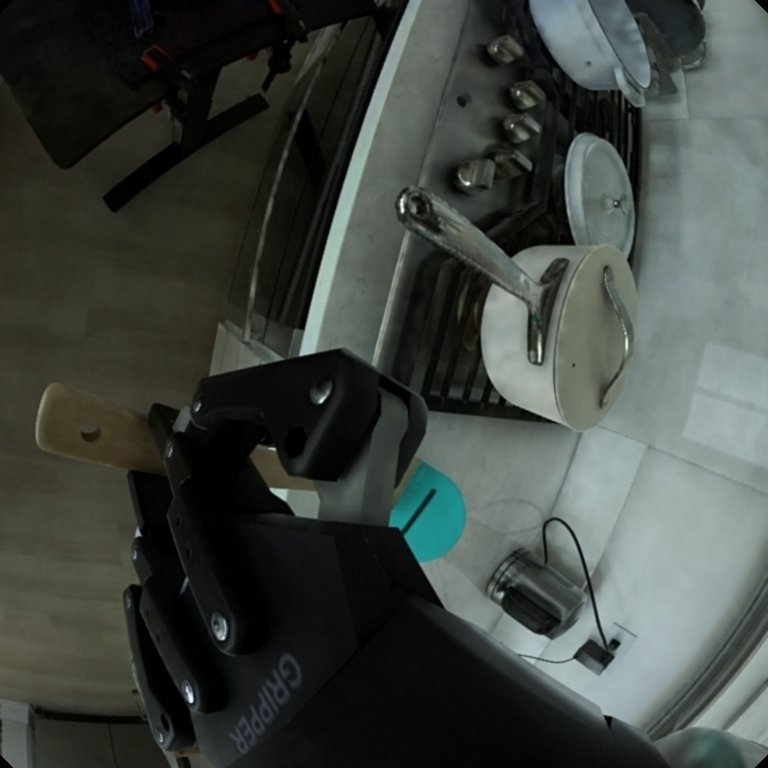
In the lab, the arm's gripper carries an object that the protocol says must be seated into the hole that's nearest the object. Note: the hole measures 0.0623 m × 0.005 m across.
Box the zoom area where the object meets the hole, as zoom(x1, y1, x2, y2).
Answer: zoom(230, 390, 500, 660)
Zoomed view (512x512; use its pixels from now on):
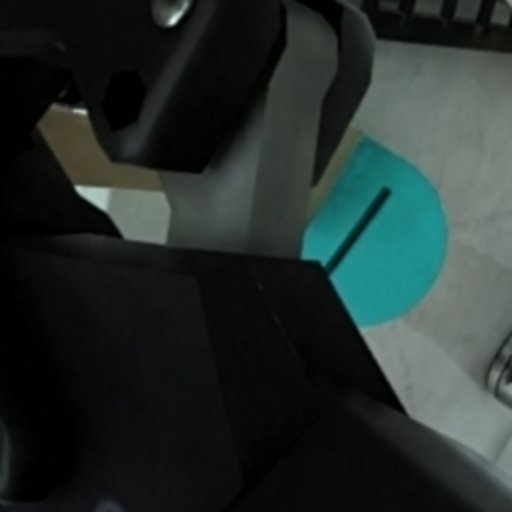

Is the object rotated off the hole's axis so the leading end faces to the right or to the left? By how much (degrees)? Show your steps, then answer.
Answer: Leading end at (334, 181)
50 mm back along its center line: (287, 176)
If it were straight, that would be at (315, 178)
The difference has a component of 28.9 px to the left
At about 2.28 px/mm, that's 28.9 / 2.28 = 12.7 mm
Its back end leans asin(12.7 / 50) = 15° that way, so its leading end points to the right
So: Right, 15 deg

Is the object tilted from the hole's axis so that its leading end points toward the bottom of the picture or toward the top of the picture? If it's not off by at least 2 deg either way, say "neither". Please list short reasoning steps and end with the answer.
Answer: Leading end at (334, 181)
50 mm back along its center line: (287, 176)
If it were straight, that would be at (315, 178)
The difference has a component of 2.2 px toward the top of the picture
At about 2.3 px/mm, that's 2.2 / 2.3 = 1.0 mm
Its back end leans asin(1.0 / 50) = 1° that way, so its leading end points toward the bottom of the picture
So: neither

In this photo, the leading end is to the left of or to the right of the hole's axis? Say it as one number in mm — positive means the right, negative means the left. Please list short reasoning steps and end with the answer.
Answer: Leading end at (334, 181), hole at (352, 237)
Gap along the axis ≈ 12.9 mm
Pushed straight in, it lands at (338, 181)
Its miss has a component of 13.7 px to the left
Scale that way ≈ 1.94 px/mm
Offset = 13.7 / 1.94 = 7.1 mm
So: -7.1

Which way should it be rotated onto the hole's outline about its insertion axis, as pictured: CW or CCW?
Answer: CW

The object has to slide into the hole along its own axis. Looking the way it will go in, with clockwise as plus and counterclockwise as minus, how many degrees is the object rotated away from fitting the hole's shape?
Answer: -4°

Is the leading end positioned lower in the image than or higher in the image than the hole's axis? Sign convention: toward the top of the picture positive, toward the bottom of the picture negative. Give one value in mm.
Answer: 28.8

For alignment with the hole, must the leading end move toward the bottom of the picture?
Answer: Yes

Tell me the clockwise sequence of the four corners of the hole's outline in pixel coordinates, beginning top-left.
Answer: (384, 185), (392, 190), (320, 287), (312, 281)

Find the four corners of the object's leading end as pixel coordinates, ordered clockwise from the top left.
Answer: (358, 133), (363, 136), (310, 227), (305, 224)

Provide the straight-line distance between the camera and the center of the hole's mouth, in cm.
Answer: 36.3 cm

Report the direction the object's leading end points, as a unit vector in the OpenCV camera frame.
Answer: [0.46, 0.28, 0.84]

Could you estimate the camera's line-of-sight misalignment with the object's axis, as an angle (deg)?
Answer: 24 deg

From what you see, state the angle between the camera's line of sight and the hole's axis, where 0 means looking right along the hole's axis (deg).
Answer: 8 deg

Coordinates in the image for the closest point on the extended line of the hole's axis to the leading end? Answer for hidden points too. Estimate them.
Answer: (348, 238)

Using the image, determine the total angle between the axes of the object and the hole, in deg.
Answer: 15 deg
